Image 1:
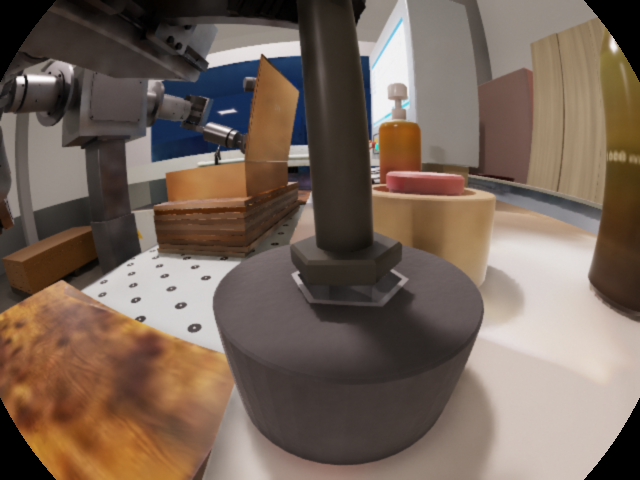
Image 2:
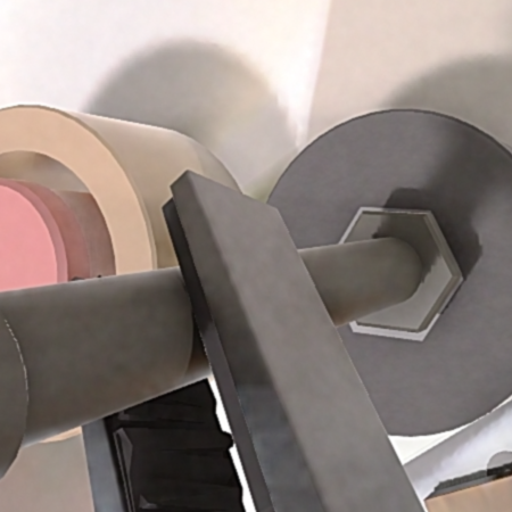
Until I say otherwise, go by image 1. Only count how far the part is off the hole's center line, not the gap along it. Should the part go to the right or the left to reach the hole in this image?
The right
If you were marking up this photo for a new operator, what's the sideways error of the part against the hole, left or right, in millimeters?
Left, 1.2 mm
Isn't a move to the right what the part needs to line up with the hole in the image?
Yes
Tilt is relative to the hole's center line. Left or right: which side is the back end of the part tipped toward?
Left
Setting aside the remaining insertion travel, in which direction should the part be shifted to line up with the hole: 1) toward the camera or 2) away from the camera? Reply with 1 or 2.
2
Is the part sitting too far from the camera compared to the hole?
No
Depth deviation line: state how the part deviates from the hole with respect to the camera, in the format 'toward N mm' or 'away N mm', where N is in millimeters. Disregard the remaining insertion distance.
toward 4.8 mm
